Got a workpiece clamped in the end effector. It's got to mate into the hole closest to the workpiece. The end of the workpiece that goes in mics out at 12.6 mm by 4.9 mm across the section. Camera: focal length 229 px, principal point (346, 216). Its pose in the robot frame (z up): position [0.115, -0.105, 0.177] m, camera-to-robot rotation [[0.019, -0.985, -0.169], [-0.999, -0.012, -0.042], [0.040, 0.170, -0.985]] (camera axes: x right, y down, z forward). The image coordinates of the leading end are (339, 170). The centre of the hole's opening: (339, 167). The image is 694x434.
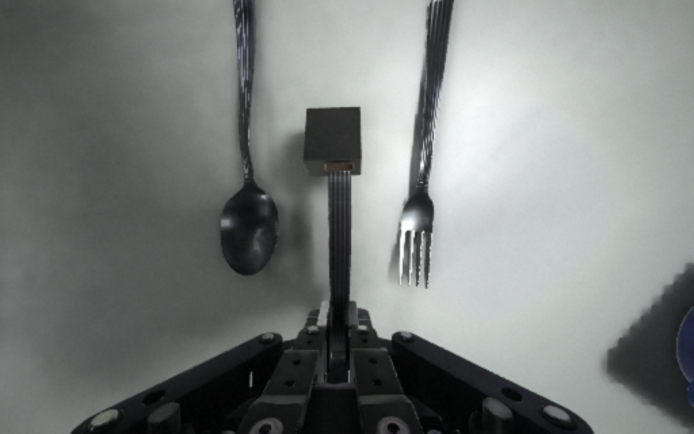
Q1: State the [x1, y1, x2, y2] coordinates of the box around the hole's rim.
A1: [324, 163, 352, 170]
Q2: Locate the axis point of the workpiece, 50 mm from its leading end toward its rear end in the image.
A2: (339, 256)
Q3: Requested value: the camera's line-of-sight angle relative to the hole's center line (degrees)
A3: 59 degrees
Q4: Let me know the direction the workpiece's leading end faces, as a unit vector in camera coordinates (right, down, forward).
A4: [0.01, -0.96, -0.27]
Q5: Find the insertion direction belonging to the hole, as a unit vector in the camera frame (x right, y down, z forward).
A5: [0.00, -0.95, 0.32]
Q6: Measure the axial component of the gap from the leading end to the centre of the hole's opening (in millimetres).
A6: 2.0 mm
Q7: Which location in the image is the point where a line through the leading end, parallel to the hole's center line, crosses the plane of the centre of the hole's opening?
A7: (339, 167)
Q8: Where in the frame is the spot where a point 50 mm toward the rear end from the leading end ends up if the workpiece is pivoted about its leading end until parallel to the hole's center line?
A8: (338, 266)
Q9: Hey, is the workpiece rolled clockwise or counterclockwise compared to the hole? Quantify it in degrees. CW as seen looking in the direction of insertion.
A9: clockwise, 8 degrees
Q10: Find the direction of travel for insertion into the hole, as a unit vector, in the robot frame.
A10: [0.88, 0.00, -0.48]
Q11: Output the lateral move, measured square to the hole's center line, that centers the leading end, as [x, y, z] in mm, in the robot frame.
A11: [-0.1, 0.2, -0.1]
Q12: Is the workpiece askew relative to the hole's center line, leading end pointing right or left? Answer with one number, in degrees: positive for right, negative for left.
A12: -1
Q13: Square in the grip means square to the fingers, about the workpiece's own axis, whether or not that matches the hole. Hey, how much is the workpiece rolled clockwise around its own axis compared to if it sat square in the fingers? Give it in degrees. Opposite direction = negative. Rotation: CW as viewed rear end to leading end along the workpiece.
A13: 5
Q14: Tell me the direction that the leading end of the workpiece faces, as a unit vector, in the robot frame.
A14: [0.99, 0.01, 0.10]
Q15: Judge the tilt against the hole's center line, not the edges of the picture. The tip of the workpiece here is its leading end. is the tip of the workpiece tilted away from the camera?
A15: no
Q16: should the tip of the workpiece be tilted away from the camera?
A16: yes
